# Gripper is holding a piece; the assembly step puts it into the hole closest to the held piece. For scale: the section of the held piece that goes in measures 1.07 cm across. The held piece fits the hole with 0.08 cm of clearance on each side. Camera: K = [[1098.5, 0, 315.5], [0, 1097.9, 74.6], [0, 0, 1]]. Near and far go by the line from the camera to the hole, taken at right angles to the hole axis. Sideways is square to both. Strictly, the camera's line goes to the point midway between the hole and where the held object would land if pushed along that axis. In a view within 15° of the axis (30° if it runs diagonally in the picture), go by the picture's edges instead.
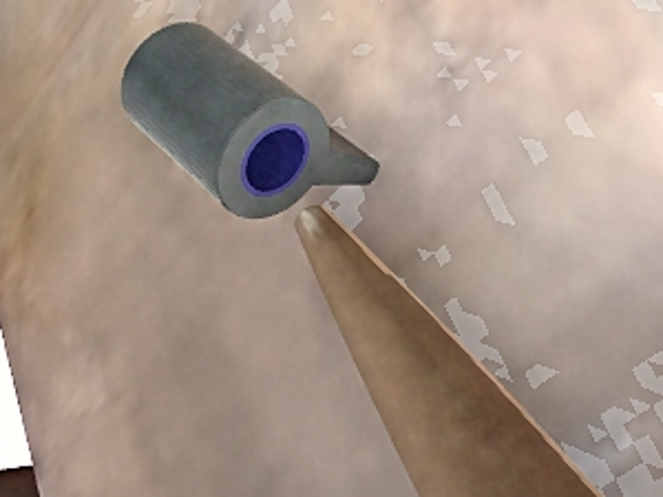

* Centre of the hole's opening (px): [275, 160]
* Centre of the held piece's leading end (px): [308, 214]
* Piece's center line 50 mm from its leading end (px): [469, 447]
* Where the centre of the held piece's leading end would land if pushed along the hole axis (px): [269, 181]
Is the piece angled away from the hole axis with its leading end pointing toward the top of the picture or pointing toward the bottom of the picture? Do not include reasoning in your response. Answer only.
Up
